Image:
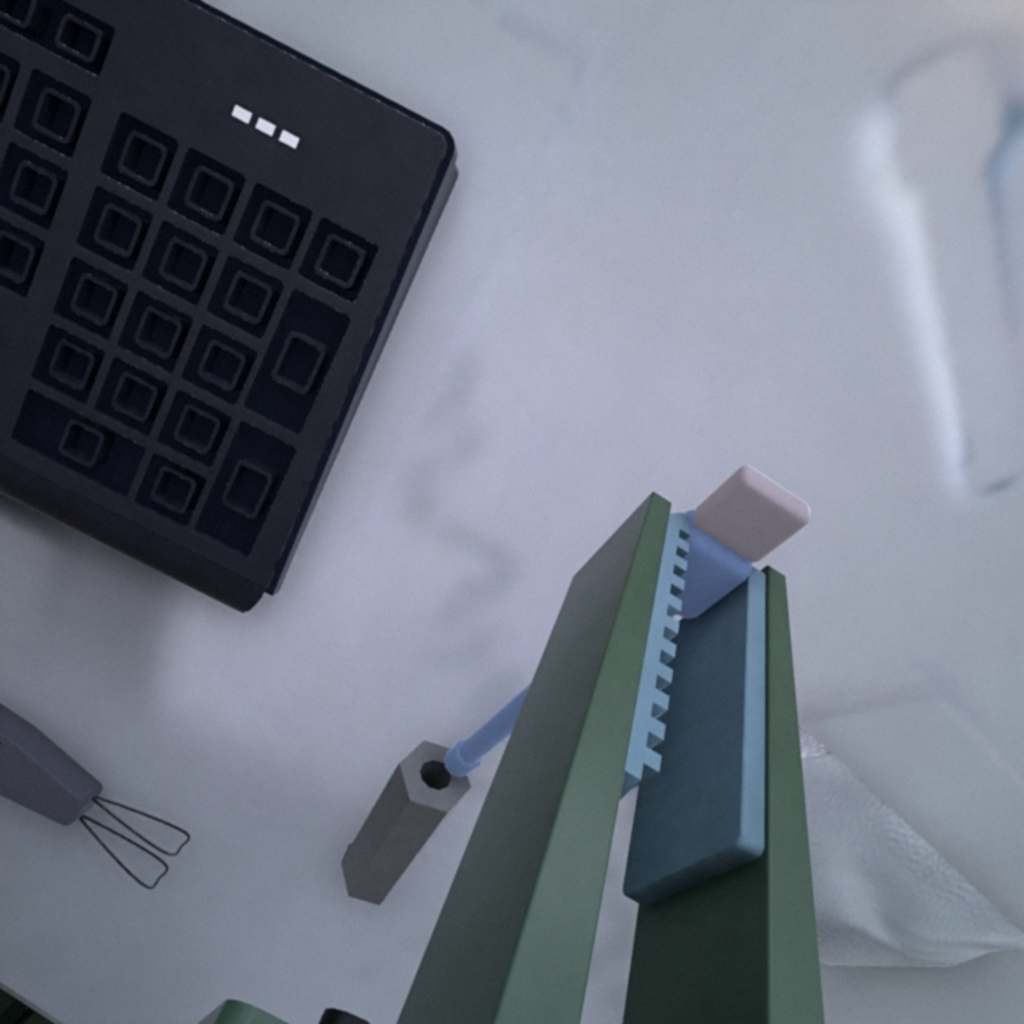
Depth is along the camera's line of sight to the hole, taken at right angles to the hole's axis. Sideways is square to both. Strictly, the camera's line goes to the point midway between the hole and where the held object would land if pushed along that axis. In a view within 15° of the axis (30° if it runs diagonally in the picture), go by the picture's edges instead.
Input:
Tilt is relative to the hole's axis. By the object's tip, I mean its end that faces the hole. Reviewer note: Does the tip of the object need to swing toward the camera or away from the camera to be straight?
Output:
The tip needs to swing 5.6° toward the camera.
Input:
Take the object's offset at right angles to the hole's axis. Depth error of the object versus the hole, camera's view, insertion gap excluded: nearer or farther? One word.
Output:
farther
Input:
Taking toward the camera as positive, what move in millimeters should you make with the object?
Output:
3 mm
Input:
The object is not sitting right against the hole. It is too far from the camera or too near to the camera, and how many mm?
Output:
Too far from the camera, by 3 mm.
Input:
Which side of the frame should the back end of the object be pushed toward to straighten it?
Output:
Left
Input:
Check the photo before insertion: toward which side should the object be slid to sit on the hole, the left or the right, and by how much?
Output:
The left, 3 mm
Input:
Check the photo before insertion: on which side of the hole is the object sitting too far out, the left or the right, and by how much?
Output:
The right, 3 mm
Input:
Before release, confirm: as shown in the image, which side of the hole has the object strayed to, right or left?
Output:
Right
